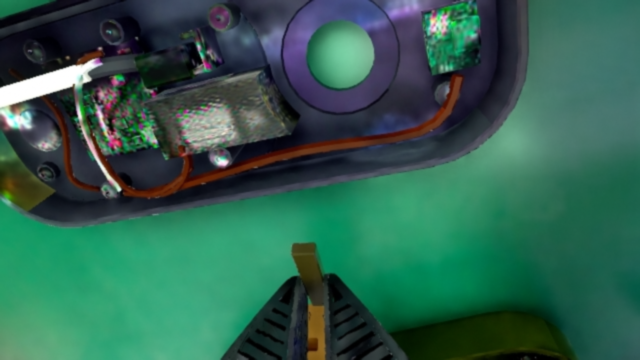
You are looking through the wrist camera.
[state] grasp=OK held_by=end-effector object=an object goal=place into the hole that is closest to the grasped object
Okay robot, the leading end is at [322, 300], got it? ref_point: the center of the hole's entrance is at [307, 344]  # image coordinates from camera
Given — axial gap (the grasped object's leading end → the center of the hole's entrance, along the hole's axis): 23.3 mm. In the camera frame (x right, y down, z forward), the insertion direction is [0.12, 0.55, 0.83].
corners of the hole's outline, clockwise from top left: [298, 337], [318, 337], [317, 351], [297, 351]
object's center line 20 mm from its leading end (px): [310, 268]
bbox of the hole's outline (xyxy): [297, 337, 318, 351]
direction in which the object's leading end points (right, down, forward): [0.16, 0.65, 0.74]
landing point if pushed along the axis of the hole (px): [329, 320]
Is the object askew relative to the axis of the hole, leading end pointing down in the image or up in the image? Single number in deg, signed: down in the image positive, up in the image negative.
+7
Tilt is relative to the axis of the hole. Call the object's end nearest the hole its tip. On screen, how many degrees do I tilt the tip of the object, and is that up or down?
7°, up
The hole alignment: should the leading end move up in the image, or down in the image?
down
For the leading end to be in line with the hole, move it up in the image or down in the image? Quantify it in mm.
7.5 mm down
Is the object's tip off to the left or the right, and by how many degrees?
The right, 2°
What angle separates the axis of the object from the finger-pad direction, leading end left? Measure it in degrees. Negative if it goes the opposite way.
-1
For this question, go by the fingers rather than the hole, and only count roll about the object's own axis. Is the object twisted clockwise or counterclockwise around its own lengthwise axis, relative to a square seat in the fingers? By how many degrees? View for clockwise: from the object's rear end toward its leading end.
3° clockwise
